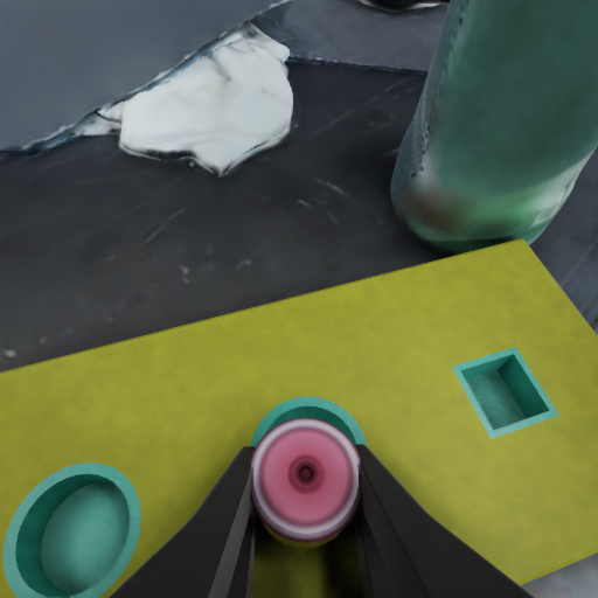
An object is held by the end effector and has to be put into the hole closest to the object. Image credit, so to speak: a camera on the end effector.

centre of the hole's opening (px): (309, 454)
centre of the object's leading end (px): (304, 490)
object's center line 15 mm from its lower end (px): (305, 478)
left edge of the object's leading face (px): (253, 490)
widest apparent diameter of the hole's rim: 103 px
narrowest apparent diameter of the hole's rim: 98 px
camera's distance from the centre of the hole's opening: 12.3 cm
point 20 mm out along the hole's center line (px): (313, 434)
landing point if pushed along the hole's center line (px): (303, 491)
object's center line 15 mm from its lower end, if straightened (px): (306, 480)

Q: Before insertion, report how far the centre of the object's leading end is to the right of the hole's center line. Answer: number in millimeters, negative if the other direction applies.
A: -2

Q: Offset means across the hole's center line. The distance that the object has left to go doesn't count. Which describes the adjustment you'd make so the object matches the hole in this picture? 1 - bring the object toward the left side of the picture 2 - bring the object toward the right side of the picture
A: 2

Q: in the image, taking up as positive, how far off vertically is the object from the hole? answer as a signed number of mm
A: -9 mm
